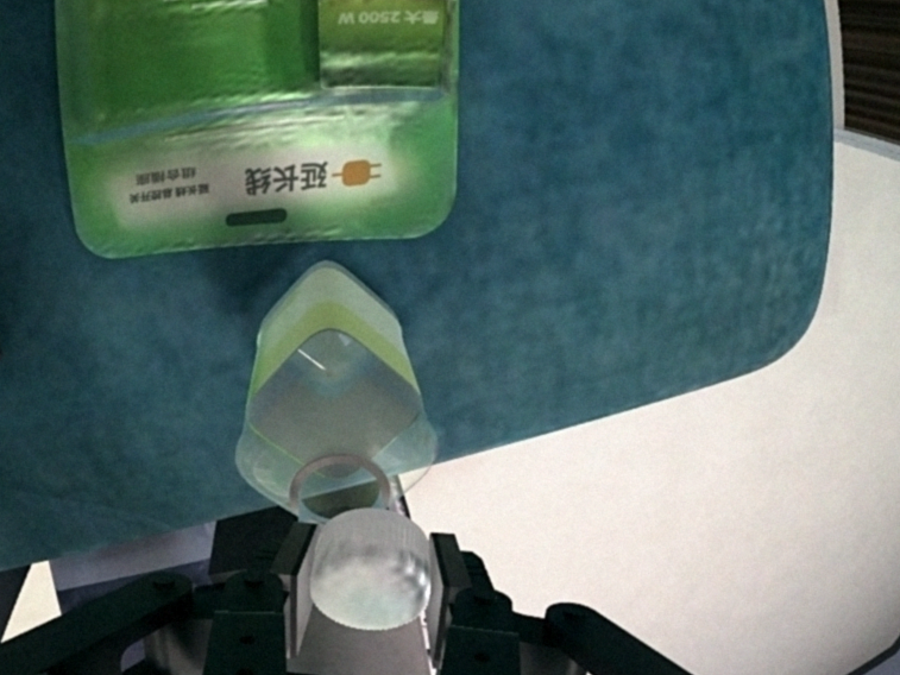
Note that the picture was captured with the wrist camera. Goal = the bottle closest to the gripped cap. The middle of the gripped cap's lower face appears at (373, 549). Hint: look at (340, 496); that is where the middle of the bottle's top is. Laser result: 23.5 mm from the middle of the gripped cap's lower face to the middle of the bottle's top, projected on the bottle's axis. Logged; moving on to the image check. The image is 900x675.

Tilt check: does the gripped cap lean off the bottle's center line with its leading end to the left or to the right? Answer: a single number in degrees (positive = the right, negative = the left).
+9

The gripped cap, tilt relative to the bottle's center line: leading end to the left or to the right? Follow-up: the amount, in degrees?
right, 9 degrees

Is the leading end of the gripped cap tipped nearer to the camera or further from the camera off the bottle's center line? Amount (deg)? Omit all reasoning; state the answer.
further, 1 degree

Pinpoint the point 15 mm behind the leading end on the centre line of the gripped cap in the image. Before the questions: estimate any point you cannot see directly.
(369, 589)

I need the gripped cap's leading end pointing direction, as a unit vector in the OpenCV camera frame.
[0.03, -0.56, 0.83]

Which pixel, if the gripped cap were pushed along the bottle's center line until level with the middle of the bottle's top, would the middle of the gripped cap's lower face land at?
(365, 495)

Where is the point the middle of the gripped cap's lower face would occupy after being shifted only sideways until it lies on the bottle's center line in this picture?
(344, 550)

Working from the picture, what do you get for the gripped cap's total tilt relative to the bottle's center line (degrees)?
9 degrees
